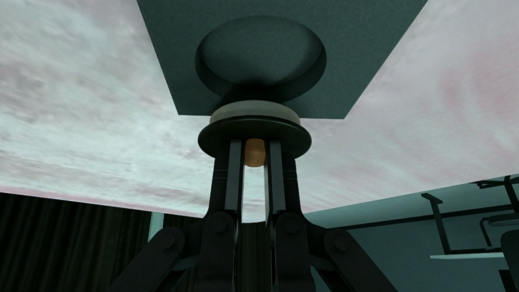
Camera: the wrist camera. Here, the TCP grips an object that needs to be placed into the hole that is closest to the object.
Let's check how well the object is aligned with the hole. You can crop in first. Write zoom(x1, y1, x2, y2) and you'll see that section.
zoom(140, 0, 380, 240)
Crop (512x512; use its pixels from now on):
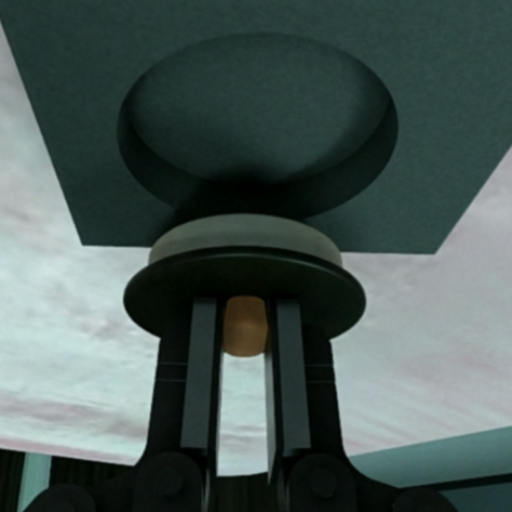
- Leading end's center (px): [245, 265]
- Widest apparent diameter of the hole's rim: 281 px
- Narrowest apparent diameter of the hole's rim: 192 px
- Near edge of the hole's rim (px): [257, 31]
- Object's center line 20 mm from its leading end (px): [244, 338]
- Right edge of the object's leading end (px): [341, 265]
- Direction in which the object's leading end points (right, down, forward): [0.00, -0.92, 0.40]
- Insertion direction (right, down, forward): [-0.02, -0.91, 0.42]
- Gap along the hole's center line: 13.2 mm
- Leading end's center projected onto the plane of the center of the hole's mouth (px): [245, 221]
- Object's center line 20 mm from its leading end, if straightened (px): [246, 337]

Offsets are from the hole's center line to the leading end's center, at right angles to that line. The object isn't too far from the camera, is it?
Yes, it is.

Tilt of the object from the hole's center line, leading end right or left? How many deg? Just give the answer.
Right, 1°

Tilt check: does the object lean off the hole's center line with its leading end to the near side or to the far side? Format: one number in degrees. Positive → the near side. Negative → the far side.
1
